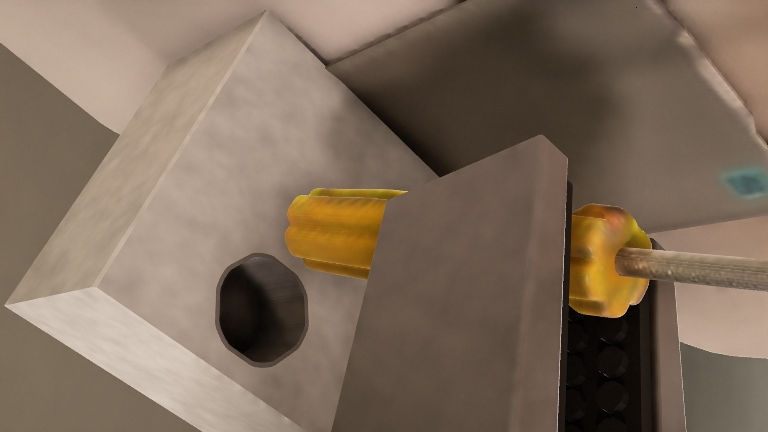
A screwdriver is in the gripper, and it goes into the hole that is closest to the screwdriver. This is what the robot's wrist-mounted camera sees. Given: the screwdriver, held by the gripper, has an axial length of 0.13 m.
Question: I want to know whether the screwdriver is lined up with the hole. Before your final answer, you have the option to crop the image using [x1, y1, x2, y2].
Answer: [90, 0, 510, 420]
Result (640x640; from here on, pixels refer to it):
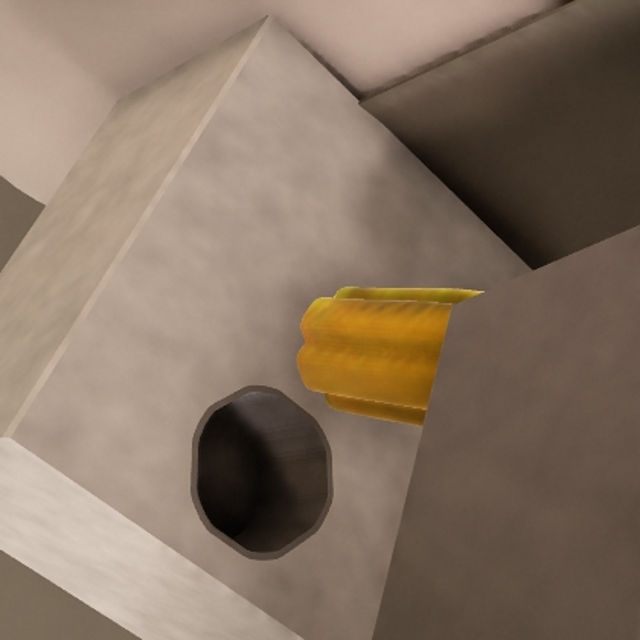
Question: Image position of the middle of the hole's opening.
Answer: (265, 469)
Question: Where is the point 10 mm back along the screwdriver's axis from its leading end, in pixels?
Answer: (397, 351)
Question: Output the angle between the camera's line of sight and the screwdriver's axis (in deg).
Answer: 33
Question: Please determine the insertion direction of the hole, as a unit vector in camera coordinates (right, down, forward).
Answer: [-0.66, 0.15, 0.74]
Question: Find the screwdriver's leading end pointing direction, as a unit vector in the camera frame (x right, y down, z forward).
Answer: [-0.61, -0.04, 0.79]
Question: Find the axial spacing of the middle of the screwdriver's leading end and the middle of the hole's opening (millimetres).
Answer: 19.3
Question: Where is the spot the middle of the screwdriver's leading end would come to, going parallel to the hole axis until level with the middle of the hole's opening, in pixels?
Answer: (234, 370)
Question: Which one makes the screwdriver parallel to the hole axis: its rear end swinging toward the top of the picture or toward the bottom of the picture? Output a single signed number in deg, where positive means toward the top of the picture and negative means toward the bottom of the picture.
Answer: 10
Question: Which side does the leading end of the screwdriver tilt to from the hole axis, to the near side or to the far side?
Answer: Far side
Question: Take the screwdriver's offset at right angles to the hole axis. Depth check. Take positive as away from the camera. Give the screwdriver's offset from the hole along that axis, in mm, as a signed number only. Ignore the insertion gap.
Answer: -1.7
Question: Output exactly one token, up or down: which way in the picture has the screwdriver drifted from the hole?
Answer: up
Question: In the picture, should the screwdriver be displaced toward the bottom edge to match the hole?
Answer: Yes
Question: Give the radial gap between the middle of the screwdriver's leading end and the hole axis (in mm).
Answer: 11.5
